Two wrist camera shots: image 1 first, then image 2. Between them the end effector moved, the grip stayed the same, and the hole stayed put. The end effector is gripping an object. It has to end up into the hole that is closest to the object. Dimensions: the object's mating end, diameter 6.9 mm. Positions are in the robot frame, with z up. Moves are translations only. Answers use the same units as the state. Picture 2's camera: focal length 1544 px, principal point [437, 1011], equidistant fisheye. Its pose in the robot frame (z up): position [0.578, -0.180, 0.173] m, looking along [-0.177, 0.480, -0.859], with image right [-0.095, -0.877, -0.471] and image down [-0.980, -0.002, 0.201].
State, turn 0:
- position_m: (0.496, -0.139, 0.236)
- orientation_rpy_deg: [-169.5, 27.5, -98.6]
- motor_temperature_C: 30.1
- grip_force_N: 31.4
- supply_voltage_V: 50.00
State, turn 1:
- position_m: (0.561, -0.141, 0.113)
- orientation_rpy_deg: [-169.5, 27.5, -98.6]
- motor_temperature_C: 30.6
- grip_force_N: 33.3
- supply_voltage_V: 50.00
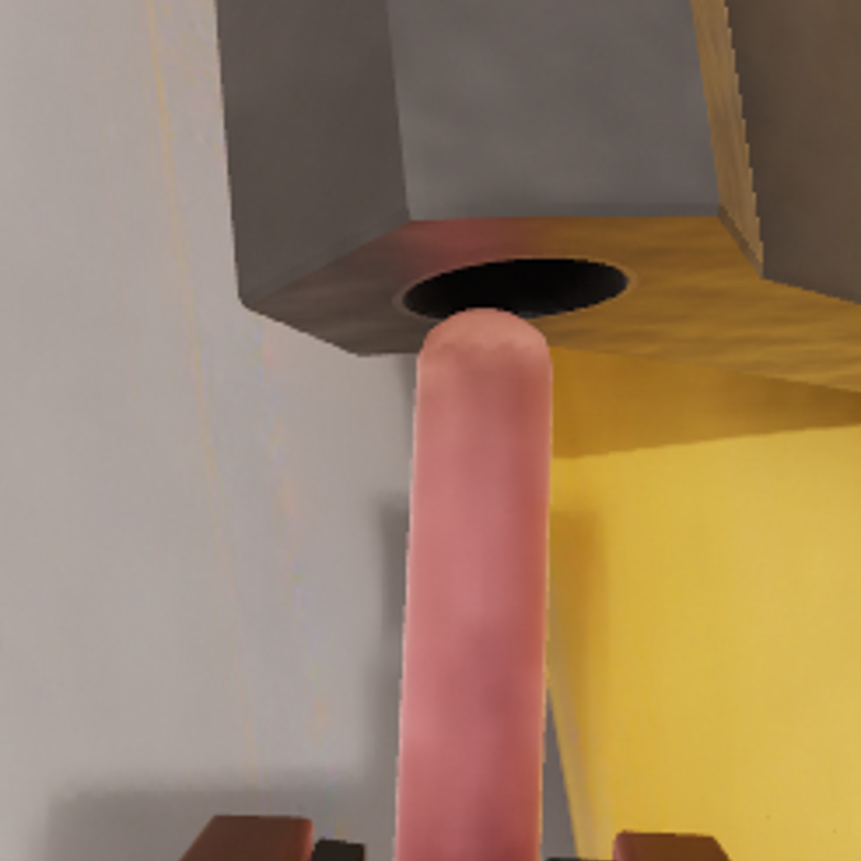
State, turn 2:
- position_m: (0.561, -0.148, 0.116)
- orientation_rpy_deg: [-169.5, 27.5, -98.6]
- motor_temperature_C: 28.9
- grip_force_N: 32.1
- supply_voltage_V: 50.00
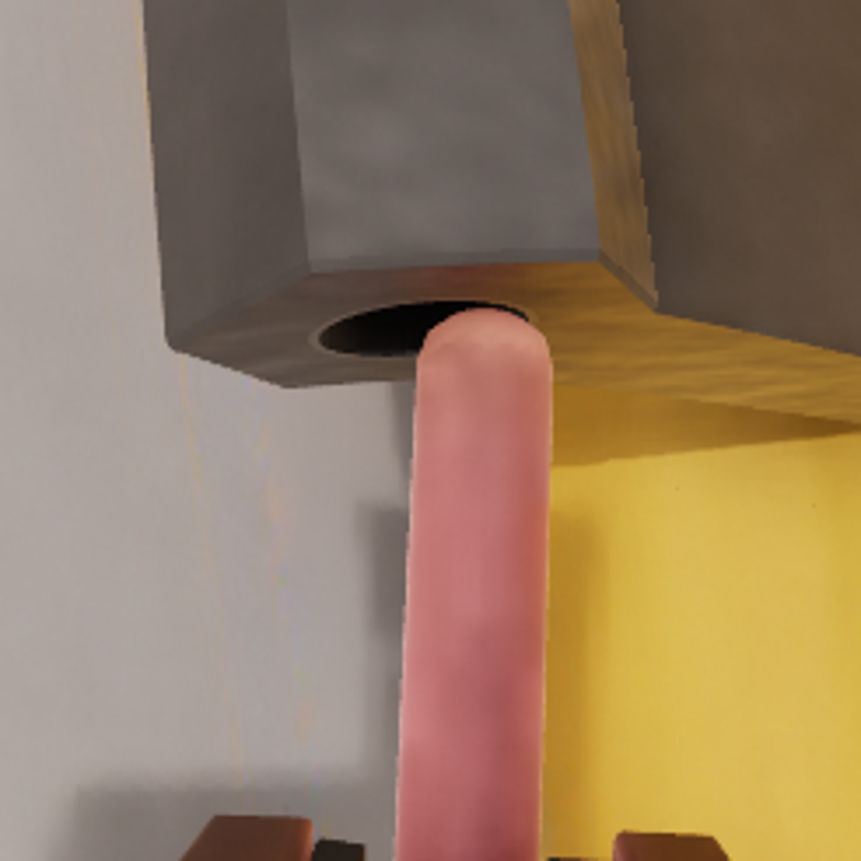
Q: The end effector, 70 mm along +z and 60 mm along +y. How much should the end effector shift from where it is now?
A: (0.000, 0.060, 0.070)

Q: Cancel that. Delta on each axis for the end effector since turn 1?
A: (0.000, -0.007, 0.003)

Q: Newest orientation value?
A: [-169.5, 27.5, -98.6]

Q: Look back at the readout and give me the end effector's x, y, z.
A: (0.561, -0.148, 0.116)
